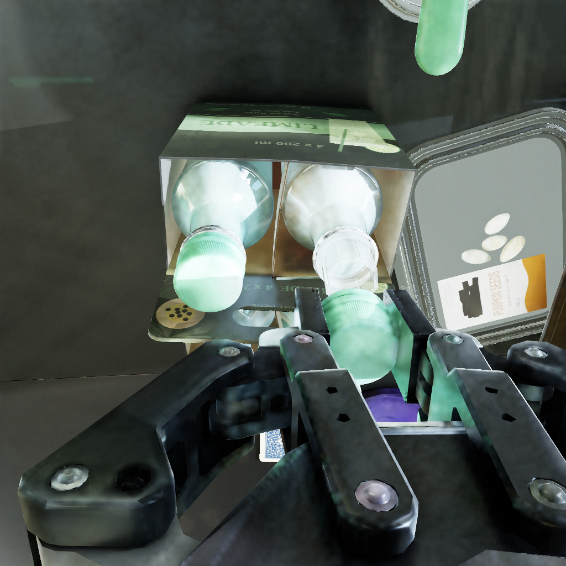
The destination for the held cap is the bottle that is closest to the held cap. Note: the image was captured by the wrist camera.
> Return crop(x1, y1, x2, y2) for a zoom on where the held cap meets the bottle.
crop(280, 220, 440, 380)
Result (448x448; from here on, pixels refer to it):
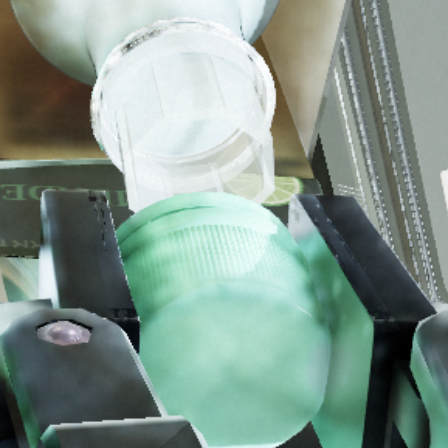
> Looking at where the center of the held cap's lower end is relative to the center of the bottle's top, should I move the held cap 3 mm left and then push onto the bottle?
No. That move goes the wrong way. Move the held cap 3 mm right. Then guide it straight on.
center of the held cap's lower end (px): (196, 280)
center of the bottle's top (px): (199, 174)
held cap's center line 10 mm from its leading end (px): (209, 330)
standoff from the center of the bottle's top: 22 mm
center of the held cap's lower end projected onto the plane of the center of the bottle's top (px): (174, 182)
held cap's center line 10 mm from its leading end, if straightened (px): (208, 332)
